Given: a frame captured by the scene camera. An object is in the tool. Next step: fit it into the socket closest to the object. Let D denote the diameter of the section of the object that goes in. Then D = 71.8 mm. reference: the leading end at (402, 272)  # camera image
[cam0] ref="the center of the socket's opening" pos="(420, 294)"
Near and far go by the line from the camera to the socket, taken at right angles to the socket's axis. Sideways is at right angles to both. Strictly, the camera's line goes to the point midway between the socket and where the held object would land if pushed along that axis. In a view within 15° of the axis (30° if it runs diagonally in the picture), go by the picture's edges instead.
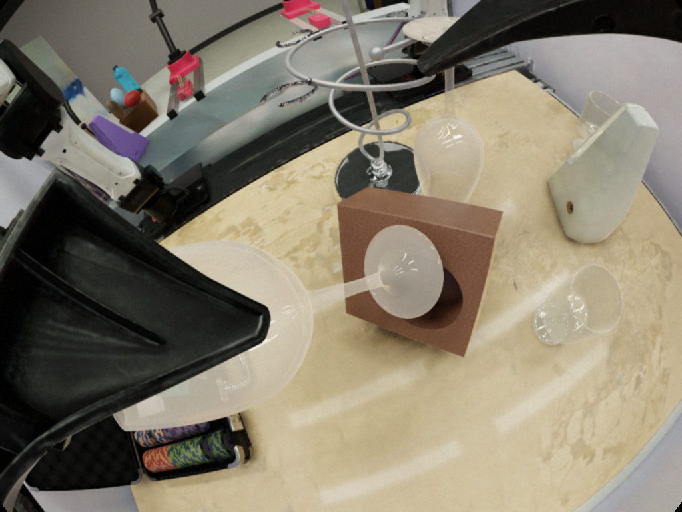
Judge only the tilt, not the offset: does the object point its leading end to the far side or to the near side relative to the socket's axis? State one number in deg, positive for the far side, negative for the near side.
+10
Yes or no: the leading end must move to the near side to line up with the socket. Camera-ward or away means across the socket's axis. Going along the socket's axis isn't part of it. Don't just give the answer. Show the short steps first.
Leading end at (402, 272), socket at (420, 294)
Gap along the axis ≈ 16.3 mm
Pushed straight in, it lands at (410, 262)
Its miss has a component of 20.1 px to the near side
Scale that way ≈ 0.93 px/mm
Offset = 20.1 / 0.93 = 21.6 mm
Answer: No
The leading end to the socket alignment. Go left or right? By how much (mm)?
22.7 mm right
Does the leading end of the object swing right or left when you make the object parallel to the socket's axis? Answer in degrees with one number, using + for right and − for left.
-17
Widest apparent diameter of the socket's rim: 87 px
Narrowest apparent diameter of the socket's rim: 66 px
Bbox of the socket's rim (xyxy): [381, 255, 462, 329]
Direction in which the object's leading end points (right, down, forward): [0.72, -0.13, 0.68]
